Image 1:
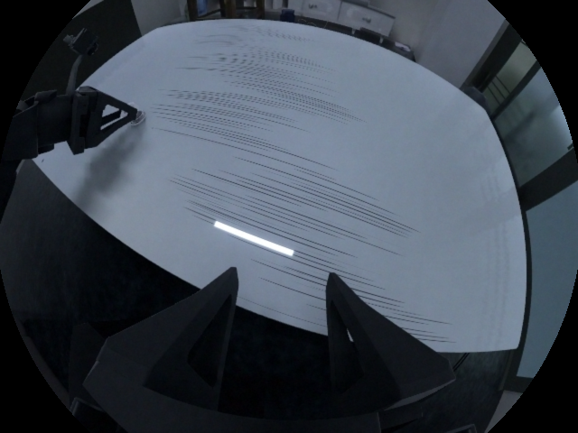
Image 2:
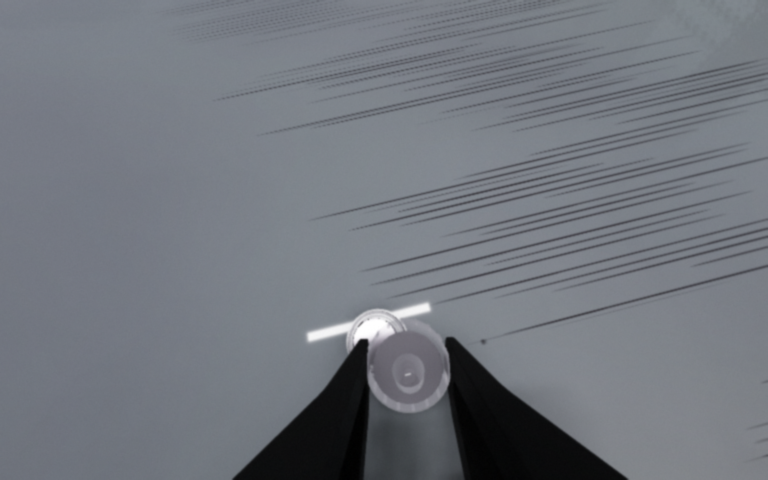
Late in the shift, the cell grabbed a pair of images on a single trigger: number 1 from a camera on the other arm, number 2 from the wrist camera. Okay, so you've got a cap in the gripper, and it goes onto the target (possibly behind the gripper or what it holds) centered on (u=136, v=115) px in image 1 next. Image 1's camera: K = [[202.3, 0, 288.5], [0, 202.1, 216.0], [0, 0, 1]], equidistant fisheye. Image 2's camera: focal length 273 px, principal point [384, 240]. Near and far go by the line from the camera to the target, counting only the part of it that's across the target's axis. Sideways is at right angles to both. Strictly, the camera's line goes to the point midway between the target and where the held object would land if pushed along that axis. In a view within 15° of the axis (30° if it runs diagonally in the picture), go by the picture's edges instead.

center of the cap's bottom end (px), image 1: [132, 114]
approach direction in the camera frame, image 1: [-0.07, 0.35, 0.93]
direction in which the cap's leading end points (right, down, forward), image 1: [0.08, 0.08, 0.99]
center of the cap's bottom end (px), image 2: [406, 357]
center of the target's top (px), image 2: [374, 340]
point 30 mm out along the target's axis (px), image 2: [367, 334]
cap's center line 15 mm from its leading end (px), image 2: [408, 372]
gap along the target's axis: 14.0 mm
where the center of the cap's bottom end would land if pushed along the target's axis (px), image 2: [406, 358]
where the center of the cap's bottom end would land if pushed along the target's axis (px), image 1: [135, 120]
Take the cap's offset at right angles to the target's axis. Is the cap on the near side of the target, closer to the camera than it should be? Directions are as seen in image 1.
Yes
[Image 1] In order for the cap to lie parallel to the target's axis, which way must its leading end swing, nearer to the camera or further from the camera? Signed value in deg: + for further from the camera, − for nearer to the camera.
-5
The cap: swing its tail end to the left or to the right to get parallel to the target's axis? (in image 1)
right
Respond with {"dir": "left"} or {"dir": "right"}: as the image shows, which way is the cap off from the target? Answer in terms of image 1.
{"dir": "left"}
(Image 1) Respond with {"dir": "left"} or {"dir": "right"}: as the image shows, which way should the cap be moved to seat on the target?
{"dir": "right"}
